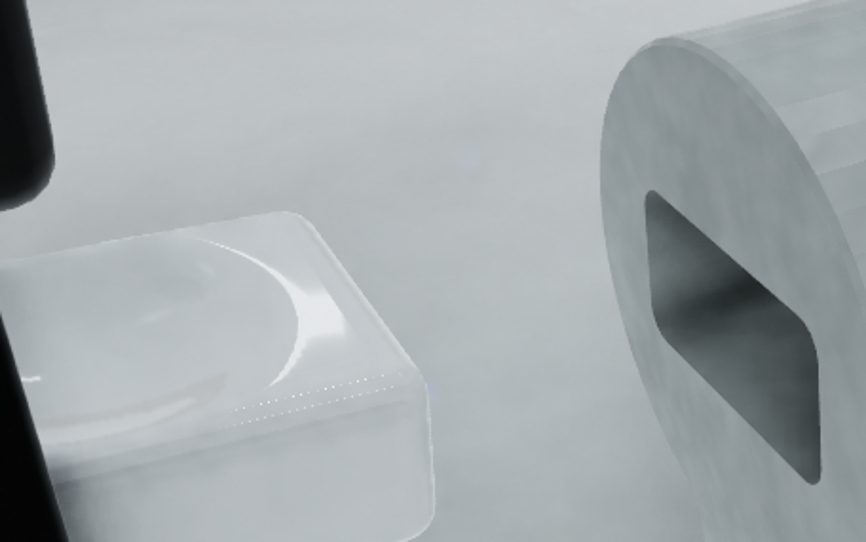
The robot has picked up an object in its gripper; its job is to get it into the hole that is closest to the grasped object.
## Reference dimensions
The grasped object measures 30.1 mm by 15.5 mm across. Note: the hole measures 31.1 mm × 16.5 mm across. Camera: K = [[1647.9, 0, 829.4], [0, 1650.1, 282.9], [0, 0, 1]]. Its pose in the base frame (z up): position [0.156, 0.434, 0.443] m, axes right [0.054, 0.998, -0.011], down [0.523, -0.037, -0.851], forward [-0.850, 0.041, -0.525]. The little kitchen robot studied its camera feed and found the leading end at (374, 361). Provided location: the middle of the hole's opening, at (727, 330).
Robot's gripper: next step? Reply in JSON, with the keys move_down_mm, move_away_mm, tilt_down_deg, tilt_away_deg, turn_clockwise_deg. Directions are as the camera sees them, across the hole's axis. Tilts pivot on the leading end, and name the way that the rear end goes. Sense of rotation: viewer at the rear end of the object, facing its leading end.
{"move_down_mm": 6.9, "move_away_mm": -0.1, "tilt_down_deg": 5, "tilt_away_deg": 5, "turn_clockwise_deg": -2}
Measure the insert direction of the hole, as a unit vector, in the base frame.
[-0.49, 0.87, 0.00]
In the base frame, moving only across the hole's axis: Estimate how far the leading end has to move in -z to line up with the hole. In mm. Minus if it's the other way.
6
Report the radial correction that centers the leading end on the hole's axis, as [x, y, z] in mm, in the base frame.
[3.5, 2.0, -5.6]
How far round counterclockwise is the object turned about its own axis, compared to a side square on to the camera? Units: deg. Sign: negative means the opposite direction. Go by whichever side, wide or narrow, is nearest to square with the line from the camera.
-35
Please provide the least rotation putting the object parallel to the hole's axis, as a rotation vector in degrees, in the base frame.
[6, 3, -1]
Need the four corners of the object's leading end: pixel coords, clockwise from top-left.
(310, 200), (443, 378), (445, 538), (318, 346)
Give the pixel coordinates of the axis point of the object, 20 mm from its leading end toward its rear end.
(110, 421)
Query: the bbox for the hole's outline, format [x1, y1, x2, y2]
[641, 178, 821, 497]
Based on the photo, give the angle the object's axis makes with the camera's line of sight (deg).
74 degrees
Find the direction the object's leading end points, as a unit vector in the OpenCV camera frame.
[0.83, -0.20, 0.52]
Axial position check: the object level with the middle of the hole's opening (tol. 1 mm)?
no
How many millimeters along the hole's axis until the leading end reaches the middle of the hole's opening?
30 mm
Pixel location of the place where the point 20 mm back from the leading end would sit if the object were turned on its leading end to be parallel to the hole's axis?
(114, 444)
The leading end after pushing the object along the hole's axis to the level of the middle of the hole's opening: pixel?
(702, 256)
